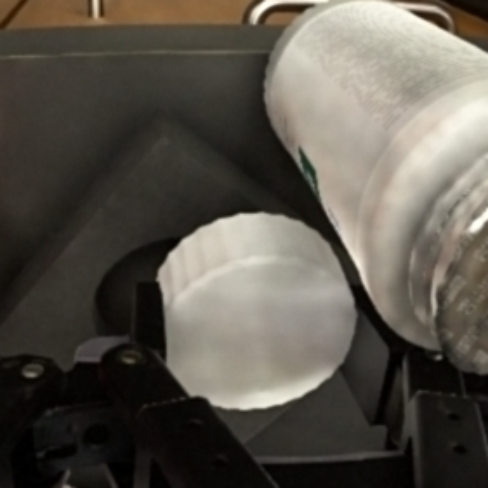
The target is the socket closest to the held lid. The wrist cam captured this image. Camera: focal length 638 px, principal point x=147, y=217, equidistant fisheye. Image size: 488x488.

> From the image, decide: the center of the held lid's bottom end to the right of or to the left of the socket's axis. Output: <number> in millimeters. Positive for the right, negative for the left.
19.4

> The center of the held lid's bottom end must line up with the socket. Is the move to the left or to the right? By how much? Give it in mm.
19.4 mm left

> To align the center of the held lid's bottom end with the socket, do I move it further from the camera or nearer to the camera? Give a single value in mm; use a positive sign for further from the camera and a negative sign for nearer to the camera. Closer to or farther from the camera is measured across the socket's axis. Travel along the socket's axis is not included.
11.1

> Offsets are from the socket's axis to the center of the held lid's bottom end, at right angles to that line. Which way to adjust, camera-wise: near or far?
Far.

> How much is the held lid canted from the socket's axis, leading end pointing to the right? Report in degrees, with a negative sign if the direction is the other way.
1

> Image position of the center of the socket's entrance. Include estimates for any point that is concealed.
x=181, y=312

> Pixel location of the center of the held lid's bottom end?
x=248, y=295

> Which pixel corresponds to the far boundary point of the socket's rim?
x=196, y=375

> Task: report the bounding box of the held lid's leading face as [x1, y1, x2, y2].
[152, 212, 340, 364]

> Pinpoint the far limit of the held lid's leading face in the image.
x=258, y=362

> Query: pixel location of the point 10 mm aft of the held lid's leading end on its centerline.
x=254, y=318

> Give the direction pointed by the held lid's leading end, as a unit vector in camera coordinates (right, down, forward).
[-0.02, -0.50, 0.86]

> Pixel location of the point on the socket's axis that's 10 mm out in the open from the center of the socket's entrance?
x=184, y=334

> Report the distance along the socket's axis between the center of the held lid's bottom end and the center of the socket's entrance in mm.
12.8 mm

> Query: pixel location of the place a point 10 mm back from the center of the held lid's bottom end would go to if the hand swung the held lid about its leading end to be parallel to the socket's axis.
x=254, y=318

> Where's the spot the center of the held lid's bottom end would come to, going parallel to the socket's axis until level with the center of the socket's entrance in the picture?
x=240, y=268
